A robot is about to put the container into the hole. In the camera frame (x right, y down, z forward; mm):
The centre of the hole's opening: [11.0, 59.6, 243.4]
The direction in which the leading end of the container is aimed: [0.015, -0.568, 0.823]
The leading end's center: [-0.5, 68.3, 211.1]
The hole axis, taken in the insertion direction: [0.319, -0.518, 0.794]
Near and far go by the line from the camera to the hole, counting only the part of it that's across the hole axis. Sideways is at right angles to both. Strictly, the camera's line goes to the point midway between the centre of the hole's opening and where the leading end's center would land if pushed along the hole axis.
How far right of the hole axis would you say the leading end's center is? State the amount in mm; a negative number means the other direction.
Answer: -3.2
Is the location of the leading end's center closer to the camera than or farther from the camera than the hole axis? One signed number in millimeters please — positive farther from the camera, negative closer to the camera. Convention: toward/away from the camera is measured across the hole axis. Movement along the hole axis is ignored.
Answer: -9.8
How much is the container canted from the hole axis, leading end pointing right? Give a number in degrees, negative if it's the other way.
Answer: -18
